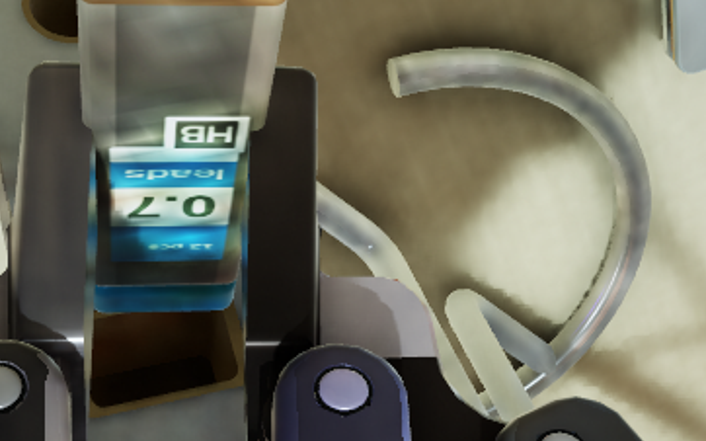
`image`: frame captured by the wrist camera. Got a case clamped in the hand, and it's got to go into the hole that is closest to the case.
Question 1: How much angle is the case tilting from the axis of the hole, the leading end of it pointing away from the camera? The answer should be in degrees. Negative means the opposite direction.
2

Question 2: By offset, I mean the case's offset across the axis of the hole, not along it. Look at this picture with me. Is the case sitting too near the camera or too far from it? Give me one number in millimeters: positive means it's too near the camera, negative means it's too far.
-2 mm

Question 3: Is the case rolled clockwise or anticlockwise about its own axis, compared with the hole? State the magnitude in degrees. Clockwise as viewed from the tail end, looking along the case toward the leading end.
clockwise, 11°

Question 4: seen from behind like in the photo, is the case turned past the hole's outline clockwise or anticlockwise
clockwise

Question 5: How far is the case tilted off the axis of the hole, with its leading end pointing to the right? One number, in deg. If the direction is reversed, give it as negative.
0

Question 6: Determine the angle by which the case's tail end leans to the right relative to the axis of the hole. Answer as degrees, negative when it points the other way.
0

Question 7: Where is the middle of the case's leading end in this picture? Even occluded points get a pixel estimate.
[161, 278]

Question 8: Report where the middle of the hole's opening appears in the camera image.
[157, 350]

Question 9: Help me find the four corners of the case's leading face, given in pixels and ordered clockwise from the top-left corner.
[90, 243], [228, 240], [232, 313], [90, 317]

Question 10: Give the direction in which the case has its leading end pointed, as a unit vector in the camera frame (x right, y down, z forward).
[-0.14, 0.46, 0.88]

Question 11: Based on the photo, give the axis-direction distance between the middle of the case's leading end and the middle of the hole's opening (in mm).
21 mm

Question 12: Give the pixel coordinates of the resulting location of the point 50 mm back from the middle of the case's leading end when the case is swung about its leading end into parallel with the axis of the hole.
[177, 68]

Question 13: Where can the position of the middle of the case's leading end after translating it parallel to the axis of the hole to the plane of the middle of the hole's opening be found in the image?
[156, 340]
